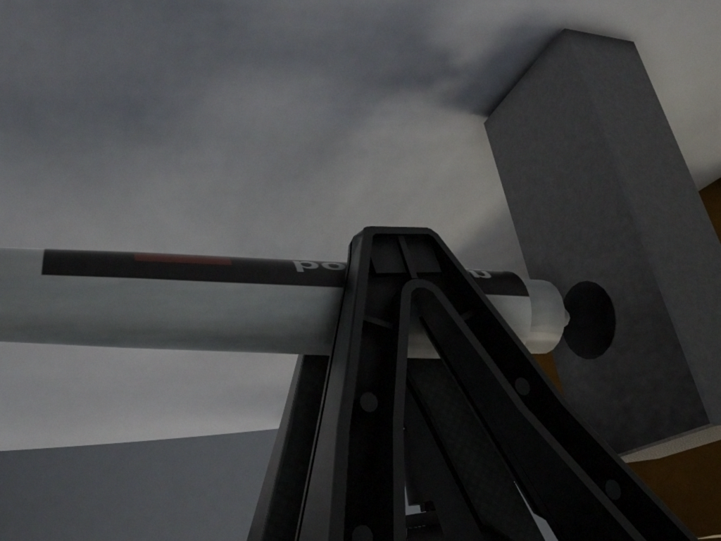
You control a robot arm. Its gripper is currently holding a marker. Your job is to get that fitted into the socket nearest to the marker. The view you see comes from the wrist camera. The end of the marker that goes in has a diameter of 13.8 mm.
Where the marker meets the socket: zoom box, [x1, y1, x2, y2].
[330, 80, 690, 440]
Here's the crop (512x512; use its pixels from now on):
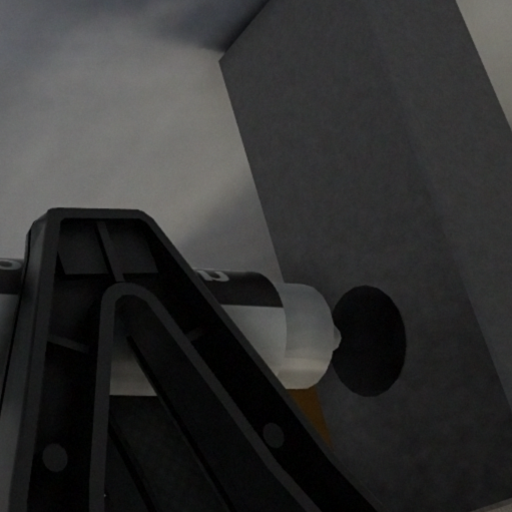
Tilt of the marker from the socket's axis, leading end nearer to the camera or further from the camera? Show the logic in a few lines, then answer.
If it were straight, the marker would be seen about 49° from end-on
It's seen about 51° from end-on
Its back end leans 51 - 49 = 2° further from the camera, so its leading end points nearer to the camera
Answer: Nearer
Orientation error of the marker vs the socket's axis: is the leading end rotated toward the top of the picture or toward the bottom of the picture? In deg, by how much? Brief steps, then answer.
Leading end at [337, 338]
30 mm back along its center line: [140, 329]
If it were straight, that would be at [144, 341]
The difference has a component of 12.0 px toward the top of the picture
At about 8.12 px/mm, that's 12.0 / 8.12 = 1.5 mm
Its back end leans asin(1.5 / 30) = 3° that way, so its leading end points toward the bottom of the picture
Answer: Down, 3°
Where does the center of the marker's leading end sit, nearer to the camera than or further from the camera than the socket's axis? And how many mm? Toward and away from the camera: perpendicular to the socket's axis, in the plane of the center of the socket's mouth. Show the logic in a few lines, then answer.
Leading end at [337, 338], socket at [365, 340]
Gap along the axis ≈ 4.3 mm
Pushed straight in, it lands at [361, 337]
Its miss has a component of 2.9 px further from the camera
Scale that way ≈ 5.13 px/mm
Offset = 2.9 / 5.13 = 0.6 mm
Answer: Further, 0.6 mm
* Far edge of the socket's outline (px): [327, 341]
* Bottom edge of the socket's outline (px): [367, 397]
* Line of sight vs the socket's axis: 48°
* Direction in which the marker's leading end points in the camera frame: [0.92, 0.06, 0.38]
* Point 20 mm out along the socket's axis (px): [243, 343]
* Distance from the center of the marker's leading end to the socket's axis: 0.7 mm
